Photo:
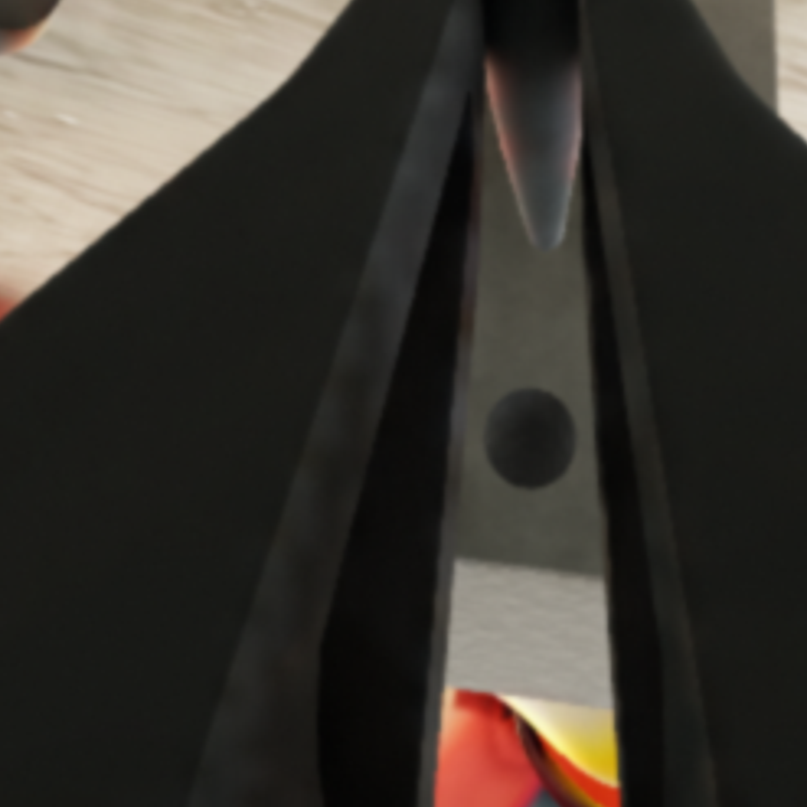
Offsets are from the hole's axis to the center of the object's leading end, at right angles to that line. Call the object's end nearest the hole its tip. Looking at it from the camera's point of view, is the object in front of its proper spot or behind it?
behind
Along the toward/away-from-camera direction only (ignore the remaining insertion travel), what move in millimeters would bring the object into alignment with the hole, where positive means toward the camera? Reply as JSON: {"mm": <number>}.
{"mm": 4}
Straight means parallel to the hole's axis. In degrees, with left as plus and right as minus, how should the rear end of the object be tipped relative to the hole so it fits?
-4°
